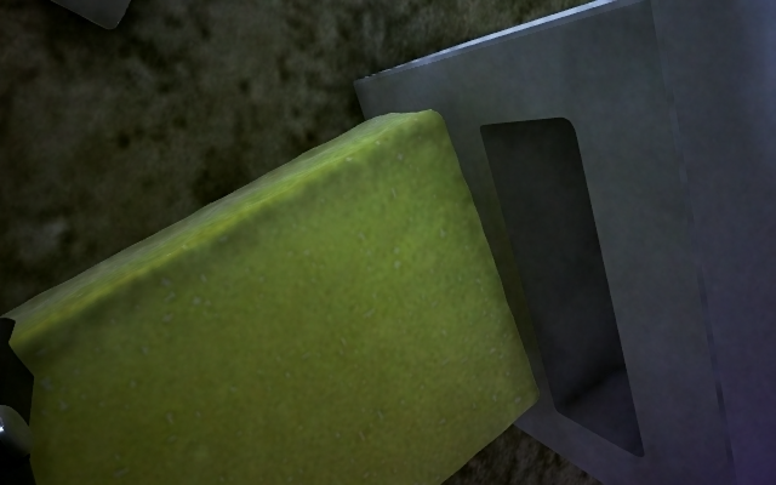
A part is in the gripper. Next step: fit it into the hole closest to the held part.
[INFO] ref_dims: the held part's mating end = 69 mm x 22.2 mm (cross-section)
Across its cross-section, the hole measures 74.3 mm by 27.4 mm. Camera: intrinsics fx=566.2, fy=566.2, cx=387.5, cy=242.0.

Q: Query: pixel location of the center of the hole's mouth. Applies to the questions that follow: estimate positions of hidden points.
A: [562, 292]
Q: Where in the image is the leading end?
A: [468, 257]
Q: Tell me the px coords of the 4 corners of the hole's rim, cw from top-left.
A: [478, 124], [572, 116], [648, 463], [555, 411]
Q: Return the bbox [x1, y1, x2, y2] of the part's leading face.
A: [383, 105, 549, 396]
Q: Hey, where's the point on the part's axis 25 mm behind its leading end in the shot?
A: [374, 322]
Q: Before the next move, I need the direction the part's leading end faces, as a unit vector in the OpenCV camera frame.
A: [0.79, -0.51, 0.34]
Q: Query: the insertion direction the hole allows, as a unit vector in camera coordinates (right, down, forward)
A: [0.84, -0.40, 0.36]
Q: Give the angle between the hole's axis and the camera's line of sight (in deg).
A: 56.3
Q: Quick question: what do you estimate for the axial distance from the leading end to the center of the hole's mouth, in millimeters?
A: 13
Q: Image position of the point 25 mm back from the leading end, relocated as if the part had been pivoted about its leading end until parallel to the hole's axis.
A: [368, 309]
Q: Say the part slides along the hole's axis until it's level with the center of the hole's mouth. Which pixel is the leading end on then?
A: [515, 233]
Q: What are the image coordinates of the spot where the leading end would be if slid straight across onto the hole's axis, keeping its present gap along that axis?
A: [515, 319]
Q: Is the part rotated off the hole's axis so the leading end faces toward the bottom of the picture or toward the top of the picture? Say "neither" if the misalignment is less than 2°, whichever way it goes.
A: Up
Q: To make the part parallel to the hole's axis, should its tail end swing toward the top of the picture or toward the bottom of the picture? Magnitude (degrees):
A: 6.6° up
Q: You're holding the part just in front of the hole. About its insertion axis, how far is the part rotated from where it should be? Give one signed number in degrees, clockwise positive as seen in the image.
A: +3.1°
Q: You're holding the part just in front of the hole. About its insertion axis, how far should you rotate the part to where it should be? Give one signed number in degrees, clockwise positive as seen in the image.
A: -3.1°
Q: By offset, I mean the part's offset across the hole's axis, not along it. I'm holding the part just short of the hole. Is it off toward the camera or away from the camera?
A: It's off away from the camera.
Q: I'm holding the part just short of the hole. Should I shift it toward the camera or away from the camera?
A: I should shift it toward the camera.
